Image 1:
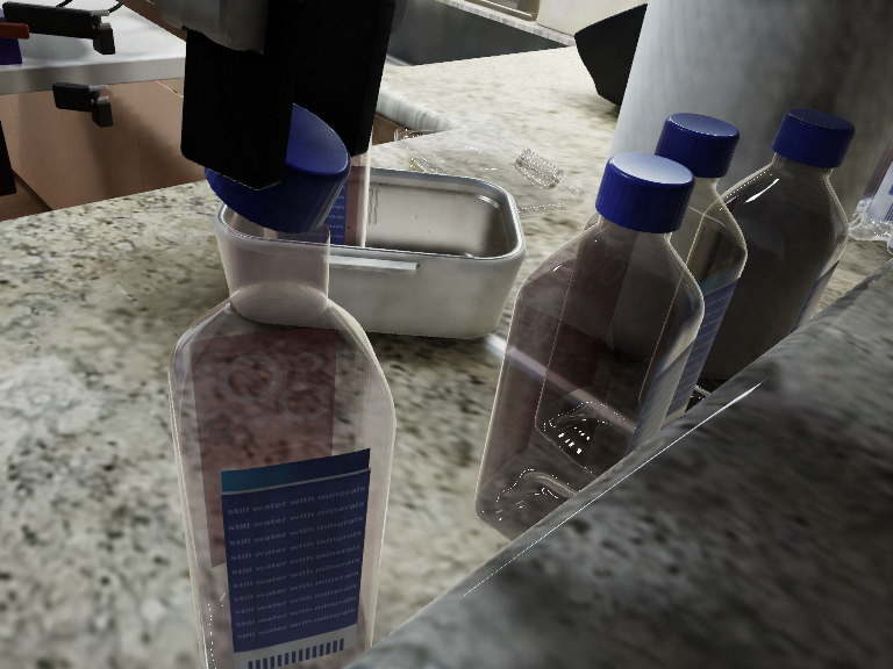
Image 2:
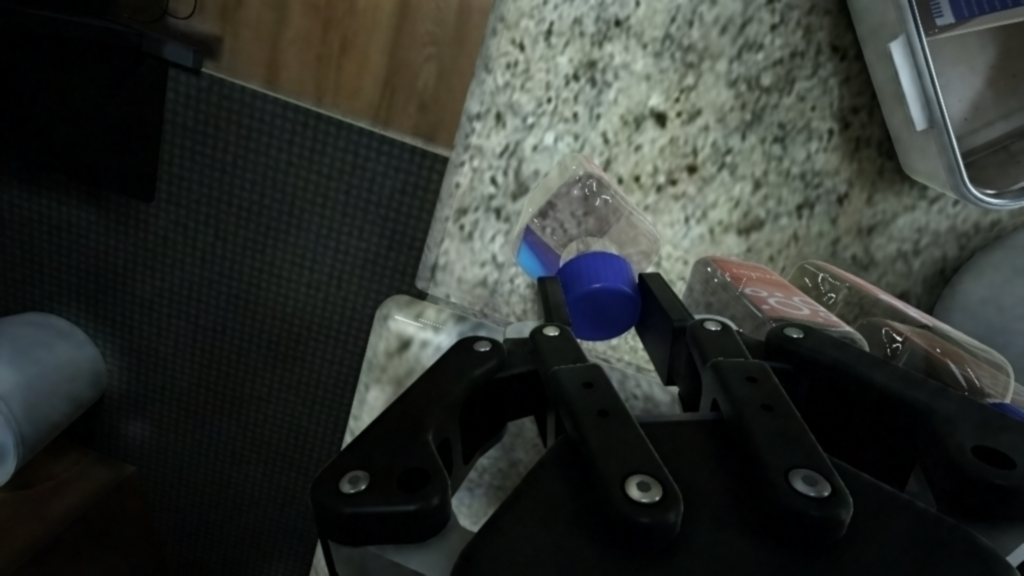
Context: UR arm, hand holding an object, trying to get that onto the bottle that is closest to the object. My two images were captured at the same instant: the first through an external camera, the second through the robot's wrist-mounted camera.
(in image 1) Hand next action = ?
Swing the object's tail end 22.5 degrees left and 11.4 degrees to the far side, pivoting on its leading end. Move the object 2 mm right and 1 mm to the near side. Then slide it straight on.
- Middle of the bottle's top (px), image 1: (278, 230)
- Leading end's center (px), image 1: (267, 188)
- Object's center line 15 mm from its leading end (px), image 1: (292, 139)
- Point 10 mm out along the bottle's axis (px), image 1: (278, 193)
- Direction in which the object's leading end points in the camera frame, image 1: [-0.52, 0.64, 0.57]
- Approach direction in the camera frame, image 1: [-0.12, 0.82, 0.57]
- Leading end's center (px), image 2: (593, 283)
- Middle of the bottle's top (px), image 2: (592, 280)
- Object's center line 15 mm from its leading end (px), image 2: (599, 312)
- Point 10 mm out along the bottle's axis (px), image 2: (594, 289)
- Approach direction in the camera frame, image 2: [0.08, -0.34, 0.94]
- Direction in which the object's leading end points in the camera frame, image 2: [-0.03, -0.70, 0.72]
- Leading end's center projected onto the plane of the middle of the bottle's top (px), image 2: (591, 274)
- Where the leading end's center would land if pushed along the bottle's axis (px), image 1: (268, 227)
